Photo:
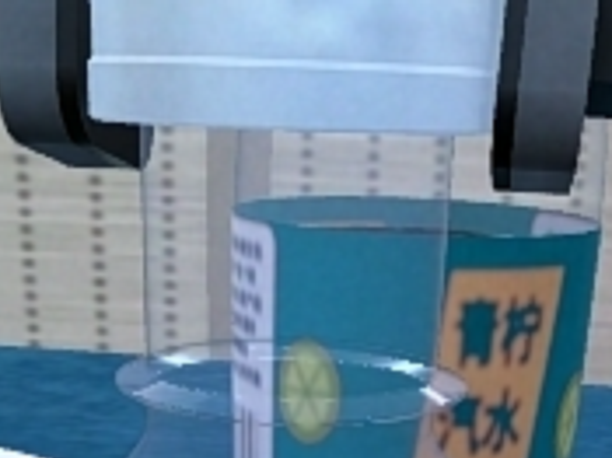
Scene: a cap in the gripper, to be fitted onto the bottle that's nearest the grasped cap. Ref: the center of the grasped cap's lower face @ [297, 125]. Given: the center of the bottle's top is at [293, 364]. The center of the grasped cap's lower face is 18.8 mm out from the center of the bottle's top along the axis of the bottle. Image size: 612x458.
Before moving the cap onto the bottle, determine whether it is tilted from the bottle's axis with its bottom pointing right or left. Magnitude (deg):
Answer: 0 degrees
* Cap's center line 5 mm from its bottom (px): [298, 57]
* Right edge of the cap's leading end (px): [500, 132]
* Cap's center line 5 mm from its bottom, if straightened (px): [298, 57]
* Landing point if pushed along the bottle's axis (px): [291, 358]
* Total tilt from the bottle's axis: 1 degree
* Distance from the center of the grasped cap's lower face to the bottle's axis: 2.5 mm
